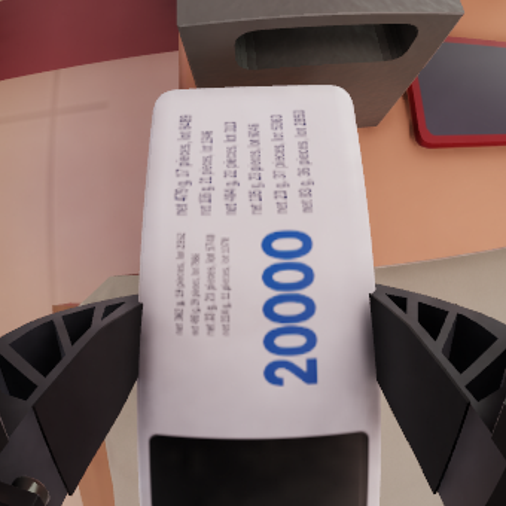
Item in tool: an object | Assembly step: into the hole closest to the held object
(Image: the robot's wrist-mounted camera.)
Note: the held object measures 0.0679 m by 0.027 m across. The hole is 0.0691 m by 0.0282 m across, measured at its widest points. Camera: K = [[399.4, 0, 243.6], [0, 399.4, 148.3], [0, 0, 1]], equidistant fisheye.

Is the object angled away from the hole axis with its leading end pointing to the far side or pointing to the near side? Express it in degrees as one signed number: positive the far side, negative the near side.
9

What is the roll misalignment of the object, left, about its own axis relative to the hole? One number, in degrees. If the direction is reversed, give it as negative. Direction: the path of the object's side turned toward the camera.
0
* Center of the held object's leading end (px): (252, 99)
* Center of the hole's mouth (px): (328, 46)
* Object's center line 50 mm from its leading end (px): (256, 239)
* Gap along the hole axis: 17 mm
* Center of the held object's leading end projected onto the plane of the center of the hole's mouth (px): (248, 57)
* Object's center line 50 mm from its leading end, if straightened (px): (267, 241)
